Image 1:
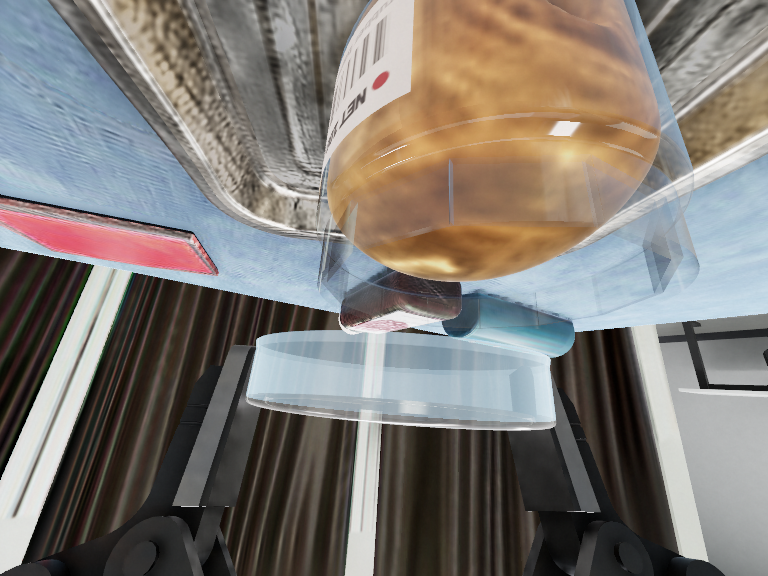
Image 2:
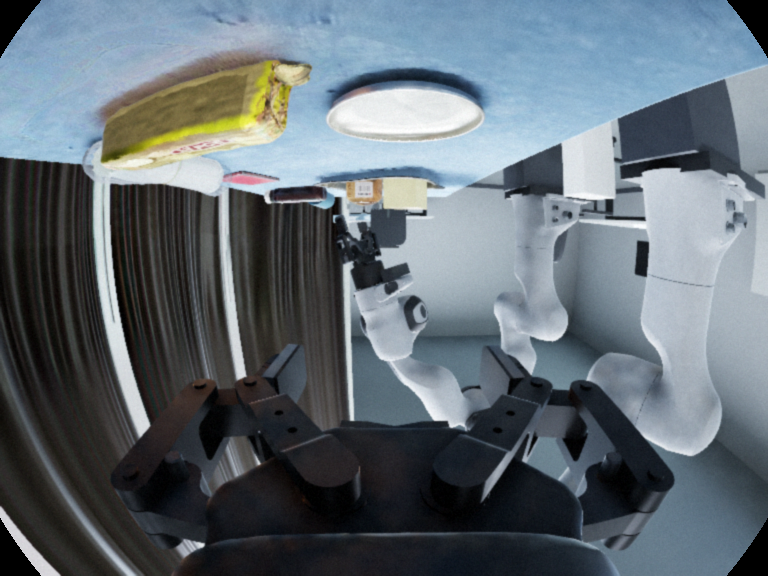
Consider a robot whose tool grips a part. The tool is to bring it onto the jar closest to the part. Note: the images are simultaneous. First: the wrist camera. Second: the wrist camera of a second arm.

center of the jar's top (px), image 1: [472, 300]
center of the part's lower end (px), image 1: [398, 357]
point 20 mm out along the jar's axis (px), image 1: [475, 382]
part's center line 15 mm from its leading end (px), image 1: [395, 409]
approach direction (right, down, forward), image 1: [0.06, -0.95, 0.32]
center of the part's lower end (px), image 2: [351, 215]
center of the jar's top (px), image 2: [364, 209]
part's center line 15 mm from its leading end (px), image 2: [351, 221]
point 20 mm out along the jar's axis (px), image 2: [364, 217]
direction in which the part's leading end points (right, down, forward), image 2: [-0.02, -0.98, -0.18]
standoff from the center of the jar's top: 13.7 mm
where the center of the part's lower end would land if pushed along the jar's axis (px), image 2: [351, 209]
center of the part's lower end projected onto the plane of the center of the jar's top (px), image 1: [400, 315]
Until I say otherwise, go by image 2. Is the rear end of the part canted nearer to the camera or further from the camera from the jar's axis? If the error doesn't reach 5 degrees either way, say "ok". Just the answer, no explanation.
ok
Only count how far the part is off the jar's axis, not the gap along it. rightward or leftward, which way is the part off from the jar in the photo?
leftward
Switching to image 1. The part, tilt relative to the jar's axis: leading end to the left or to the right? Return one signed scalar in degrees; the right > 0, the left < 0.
0
